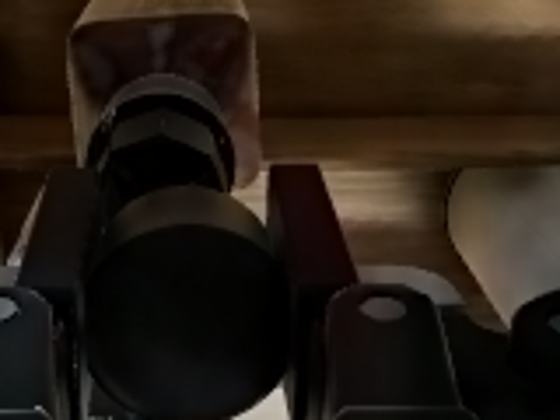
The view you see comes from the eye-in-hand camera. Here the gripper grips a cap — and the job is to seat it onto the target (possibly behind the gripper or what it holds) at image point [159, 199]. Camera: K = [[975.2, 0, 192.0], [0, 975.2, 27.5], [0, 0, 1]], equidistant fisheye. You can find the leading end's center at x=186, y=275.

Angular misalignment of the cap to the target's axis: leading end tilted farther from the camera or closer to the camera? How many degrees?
5° farther
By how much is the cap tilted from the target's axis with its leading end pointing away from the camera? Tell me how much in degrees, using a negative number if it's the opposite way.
5
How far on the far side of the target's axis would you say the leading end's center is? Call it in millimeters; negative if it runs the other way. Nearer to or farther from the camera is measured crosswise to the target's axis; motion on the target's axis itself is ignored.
4.0
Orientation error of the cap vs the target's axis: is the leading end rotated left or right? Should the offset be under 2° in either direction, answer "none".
none
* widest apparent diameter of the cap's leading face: 187 px
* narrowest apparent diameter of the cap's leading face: 173 px
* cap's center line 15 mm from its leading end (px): x=187, y=316
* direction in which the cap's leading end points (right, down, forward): [-0.01, -0.10, 1.00]
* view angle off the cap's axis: 20°
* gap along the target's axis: 18.9 mm
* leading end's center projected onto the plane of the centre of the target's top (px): x=186, y=224
